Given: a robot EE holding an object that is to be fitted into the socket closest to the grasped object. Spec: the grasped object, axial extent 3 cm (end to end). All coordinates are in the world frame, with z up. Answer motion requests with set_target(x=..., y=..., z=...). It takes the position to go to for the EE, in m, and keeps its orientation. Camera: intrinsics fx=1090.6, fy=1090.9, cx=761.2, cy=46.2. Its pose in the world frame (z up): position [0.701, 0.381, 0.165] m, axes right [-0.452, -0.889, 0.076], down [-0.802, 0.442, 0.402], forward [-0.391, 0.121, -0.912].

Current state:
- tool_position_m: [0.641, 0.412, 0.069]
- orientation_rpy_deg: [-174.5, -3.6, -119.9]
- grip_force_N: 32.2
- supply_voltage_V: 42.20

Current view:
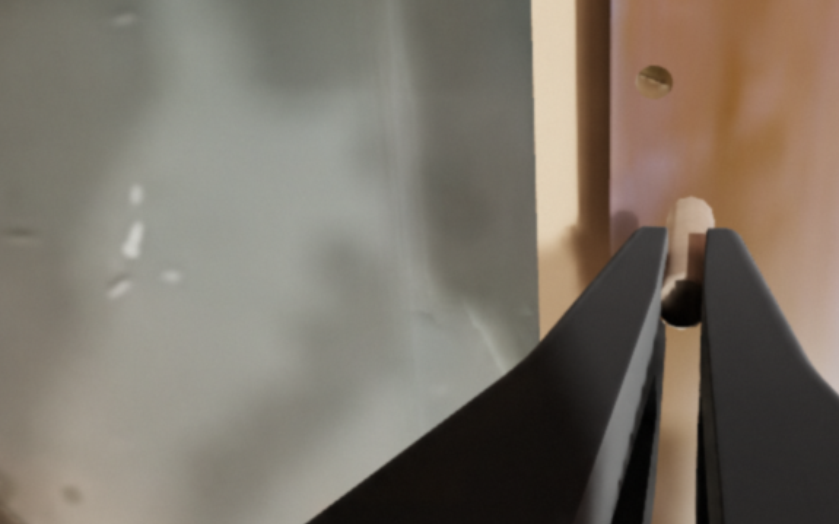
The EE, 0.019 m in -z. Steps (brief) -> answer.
Now at [0.641, 0.412, 0.069]
Move by [0.000, 0.000, -0.019]
x: 0.641 + 0.000 = 0.641
y: 0.412 + 0.000 = 0.412
z: 0.069 - 0.019 = 0.050
Answer: set_target(x=0.641, y=0.412, z=0.050)
